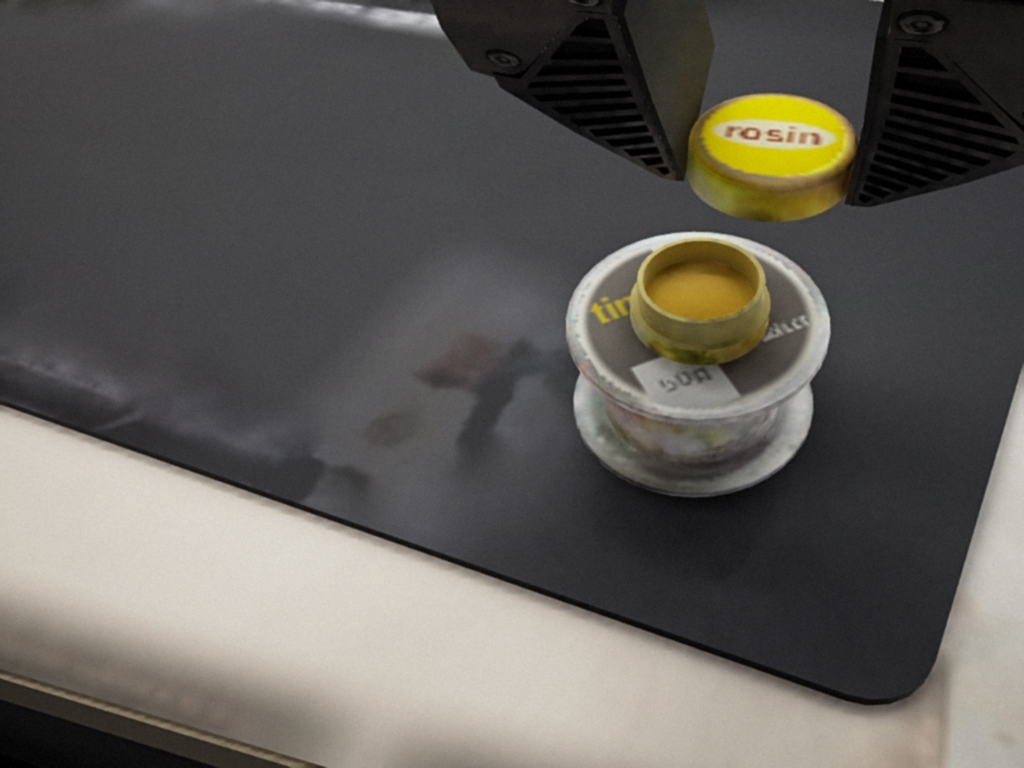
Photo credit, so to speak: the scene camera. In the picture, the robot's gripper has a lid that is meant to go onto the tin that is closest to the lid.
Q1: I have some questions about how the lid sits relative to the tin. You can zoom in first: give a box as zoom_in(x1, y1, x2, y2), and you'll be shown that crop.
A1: zoom_in(564, 0, 1024, 460)
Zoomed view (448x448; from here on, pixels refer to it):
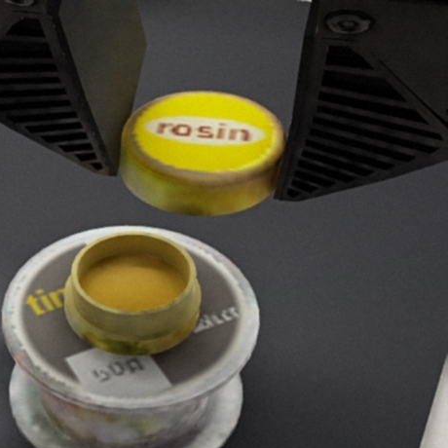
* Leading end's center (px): (198, 166)
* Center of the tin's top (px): (133, 271)
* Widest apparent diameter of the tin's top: 125 px
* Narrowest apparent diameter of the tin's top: 84 px
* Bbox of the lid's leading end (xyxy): [119, 122, 279, 216]
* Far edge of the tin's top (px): (137, 230)
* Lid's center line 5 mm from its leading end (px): (201, 144)
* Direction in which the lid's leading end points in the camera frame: [0.10, 0.66, 0.74]
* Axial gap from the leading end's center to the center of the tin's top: 27.4 mm
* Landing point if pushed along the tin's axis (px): (186, 271)
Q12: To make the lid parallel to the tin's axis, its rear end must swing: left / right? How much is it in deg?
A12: 1° left
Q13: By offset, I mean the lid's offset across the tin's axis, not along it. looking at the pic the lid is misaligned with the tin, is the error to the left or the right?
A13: to the right
